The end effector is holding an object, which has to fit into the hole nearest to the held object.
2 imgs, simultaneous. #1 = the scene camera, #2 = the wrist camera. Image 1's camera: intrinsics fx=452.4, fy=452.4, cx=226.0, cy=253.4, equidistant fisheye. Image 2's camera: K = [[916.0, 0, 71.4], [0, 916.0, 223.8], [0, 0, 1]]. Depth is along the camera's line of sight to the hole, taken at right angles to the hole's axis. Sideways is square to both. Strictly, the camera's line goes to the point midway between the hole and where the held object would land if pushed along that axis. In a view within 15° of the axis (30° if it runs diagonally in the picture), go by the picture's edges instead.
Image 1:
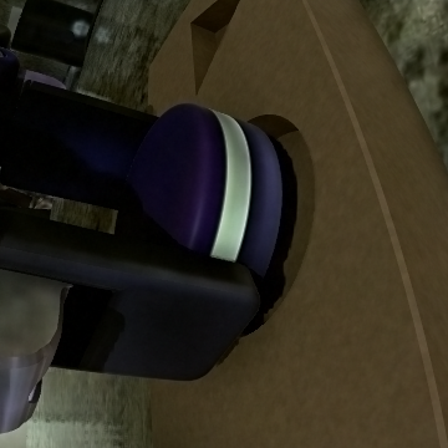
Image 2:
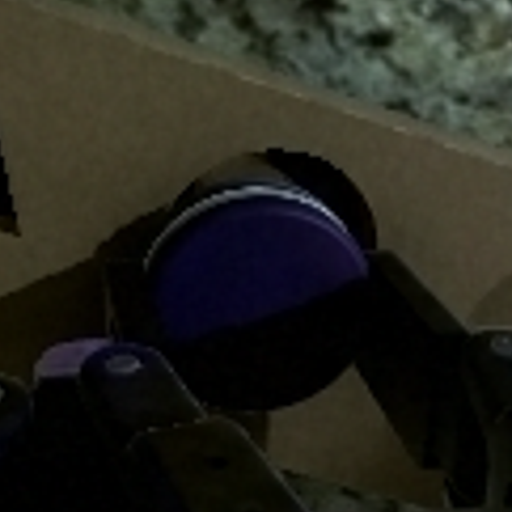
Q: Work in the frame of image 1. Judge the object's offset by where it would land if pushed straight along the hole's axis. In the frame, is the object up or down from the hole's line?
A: It's down from the line in the frame.
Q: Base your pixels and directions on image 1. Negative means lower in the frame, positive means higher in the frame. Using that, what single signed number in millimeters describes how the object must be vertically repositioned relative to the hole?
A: +1 mm
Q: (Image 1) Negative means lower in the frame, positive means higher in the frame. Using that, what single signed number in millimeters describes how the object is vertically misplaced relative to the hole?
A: -1 mm
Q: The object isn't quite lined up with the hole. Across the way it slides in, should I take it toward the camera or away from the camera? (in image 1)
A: toward
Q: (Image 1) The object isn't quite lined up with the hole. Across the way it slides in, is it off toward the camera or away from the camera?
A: away
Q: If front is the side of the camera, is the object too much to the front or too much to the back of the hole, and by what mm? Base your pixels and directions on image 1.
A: Too much to the back, 6 mm.
